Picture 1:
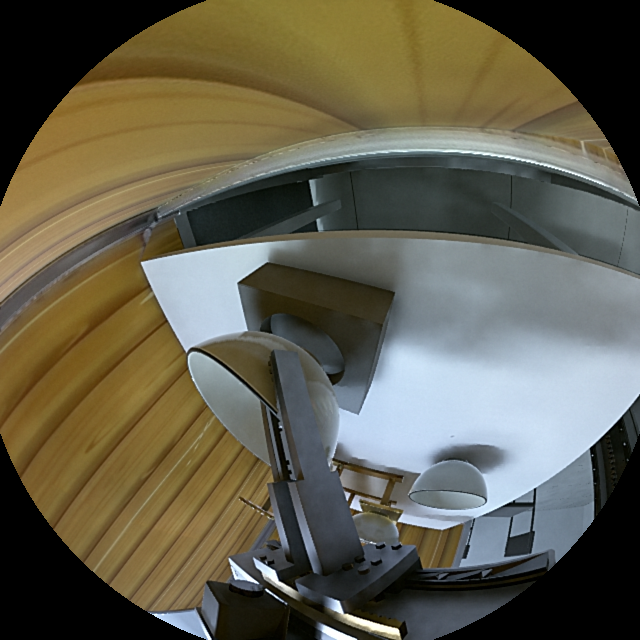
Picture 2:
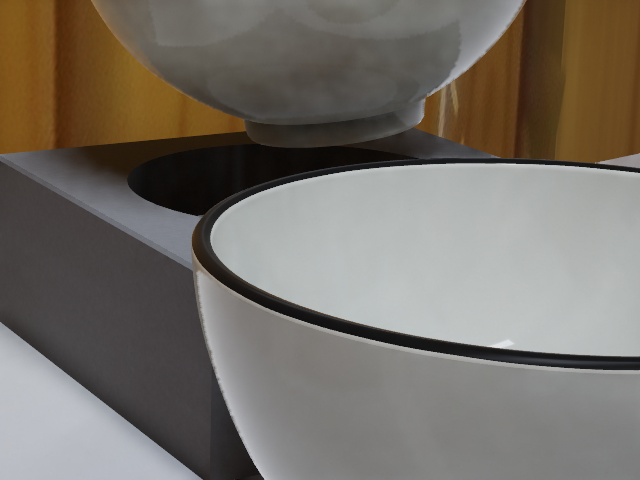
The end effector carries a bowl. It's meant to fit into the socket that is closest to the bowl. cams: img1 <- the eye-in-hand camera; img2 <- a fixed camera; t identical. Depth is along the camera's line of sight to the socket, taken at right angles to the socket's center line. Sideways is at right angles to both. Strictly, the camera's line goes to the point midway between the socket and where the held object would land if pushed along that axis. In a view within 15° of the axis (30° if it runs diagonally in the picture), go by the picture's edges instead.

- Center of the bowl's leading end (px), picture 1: (303, 367)
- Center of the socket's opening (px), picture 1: (299, 354)
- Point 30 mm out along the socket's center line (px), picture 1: (279, 381)
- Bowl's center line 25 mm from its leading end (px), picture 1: (282, 387)
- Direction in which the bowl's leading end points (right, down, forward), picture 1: [0.54, -0.47, 0.70]
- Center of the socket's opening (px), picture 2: (301, 181)
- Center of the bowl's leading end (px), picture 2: (336, 127)
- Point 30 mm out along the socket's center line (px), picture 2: (305, 51)
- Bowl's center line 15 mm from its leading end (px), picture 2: (329, 63)
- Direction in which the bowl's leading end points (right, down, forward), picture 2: [0.11, 0.96, 0.27]
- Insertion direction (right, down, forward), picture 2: [-0.03, 0.96, 0.27]
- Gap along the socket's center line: 0.011 m
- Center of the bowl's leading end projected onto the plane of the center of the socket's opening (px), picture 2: (334, 175)
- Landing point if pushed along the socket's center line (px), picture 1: (310, 357)
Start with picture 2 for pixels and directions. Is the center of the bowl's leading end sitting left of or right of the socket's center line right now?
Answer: Right
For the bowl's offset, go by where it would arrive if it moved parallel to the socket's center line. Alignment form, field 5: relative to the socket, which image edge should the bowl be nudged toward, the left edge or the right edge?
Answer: Left edge
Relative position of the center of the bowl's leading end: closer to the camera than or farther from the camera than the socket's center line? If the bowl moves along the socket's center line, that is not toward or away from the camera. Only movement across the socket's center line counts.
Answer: Farther
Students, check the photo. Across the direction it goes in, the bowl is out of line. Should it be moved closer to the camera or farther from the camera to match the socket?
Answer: Closer
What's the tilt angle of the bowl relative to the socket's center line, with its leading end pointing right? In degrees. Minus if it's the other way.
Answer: 8
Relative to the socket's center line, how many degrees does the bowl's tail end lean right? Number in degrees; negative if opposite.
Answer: -8
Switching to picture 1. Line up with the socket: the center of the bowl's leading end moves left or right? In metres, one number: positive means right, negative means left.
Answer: -0.008
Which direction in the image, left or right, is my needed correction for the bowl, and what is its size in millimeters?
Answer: Left, 8 mm
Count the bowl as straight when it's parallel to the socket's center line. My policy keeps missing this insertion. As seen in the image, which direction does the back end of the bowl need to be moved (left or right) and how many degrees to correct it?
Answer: Right, 8 degrees
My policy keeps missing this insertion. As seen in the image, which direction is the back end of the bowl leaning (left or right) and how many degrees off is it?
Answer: Left, 8 degrees
